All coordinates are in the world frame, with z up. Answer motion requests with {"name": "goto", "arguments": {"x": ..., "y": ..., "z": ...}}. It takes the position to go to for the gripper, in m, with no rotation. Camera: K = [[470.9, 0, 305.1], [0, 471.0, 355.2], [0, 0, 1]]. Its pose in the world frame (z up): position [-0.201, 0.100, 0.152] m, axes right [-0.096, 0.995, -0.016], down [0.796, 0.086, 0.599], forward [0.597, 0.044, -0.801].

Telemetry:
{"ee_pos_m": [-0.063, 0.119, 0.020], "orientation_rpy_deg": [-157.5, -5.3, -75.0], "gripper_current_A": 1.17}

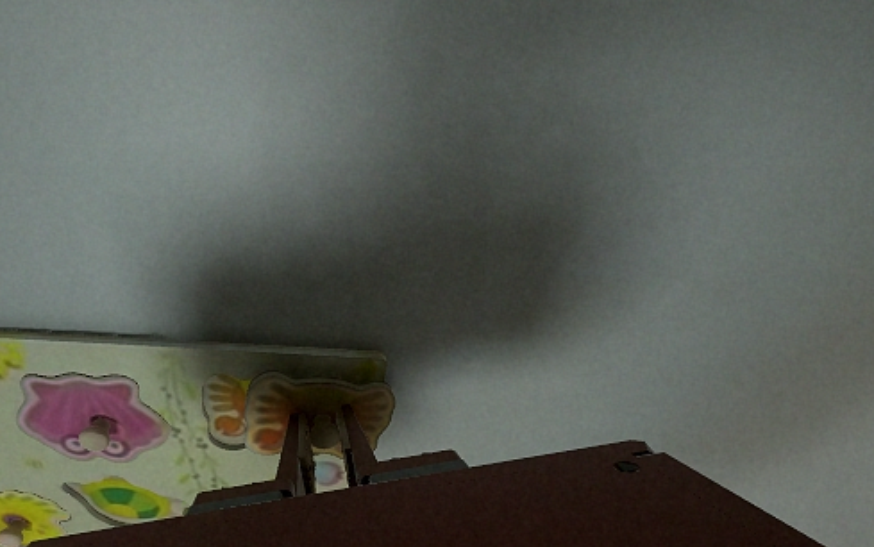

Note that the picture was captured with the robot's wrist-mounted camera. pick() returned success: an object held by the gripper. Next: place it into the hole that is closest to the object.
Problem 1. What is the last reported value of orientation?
[-157.5, -5.3, -75.0]
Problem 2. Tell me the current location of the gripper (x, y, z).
[-0.063, 0.119, 0.020]
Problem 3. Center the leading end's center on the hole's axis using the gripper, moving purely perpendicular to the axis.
{"name": "goto", "arguments": {"x": -0.054, "y": 0.101, "z": 0.020}}
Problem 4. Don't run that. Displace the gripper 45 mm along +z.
{"name": "goto", "arguments": {"x": -0.063, "y": 0.119, "z": 0.065}}
